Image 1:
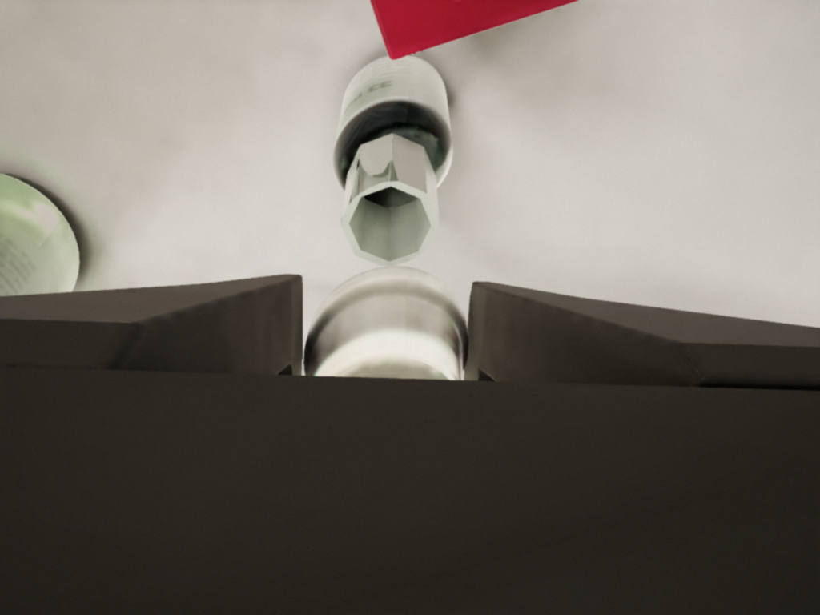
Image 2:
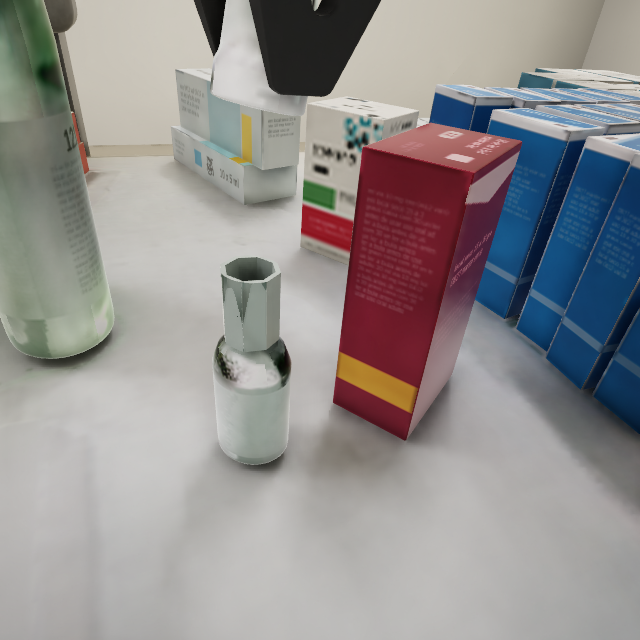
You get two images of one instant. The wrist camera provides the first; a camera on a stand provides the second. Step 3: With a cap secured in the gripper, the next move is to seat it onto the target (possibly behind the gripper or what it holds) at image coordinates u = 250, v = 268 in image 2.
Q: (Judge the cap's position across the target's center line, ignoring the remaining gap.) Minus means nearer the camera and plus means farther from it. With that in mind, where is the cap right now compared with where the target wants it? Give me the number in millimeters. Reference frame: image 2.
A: +1.4 mm
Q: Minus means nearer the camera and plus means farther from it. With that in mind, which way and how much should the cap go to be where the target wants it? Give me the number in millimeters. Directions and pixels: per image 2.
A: -1.4 mm
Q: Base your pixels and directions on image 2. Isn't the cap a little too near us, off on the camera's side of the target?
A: No
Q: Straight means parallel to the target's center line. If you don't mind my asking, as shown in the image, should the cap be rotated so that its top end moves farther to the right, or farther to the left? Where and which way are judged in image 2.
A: Its top end should move 9° farther to the left.
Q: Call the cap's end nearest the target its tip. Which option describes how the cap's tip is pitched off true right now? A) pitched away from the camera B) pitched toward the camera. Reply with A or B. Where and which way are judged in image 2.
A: B
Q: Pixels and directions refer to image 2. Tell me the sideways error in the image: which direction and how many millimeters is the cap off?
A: Right, 2.3 mm
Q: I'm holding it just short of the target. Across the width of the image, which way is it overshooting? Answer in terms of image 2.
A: To the right.
